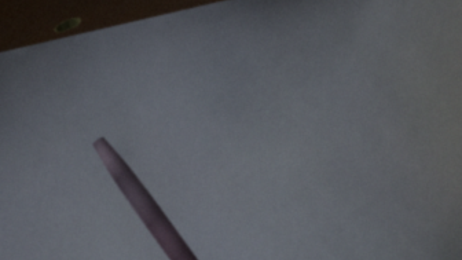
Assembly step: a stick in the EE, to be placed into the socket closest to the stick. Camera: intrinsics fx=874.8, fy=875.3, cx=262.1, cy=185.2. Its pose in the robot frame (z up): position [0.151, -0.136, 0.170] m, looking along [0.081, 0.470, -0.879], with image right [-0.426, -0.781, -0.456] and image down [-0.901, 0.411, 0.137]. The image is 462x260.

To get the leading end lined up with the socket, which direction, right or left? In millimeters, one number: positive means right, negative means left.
3.9
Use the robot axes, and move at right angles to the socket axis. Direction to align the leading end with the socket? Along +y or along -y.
-y
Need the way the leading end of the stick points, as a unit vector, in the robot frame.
[0.98, 0.15, 0.12]
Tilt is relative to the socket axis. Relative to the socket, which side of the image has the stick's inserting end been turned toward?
Left
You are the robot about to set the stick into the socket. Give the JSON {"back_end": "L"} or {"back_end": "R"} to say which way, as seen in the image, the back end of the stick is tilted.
{"back_end": "R"}
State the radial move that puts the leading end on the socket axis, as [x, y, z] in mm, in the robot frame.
[0.0, -5.7, 1.1]
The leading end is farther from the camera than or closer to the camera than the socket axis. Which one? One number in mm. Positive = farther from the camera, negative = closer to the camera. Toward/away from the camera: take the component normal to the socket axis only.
4.3
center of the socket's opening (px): (67, 25)
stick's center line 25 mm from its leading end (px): (173, 246)
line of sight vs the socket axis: 71 deg
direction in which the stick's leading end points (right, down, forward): [-0.59, -0.81, 0.04]
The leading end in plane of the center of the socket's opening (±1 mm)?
no
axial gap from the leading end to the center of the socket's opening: 21.9 mm
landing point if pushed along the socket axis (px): (51, 39)
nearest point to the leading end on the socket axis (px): (115, 128)
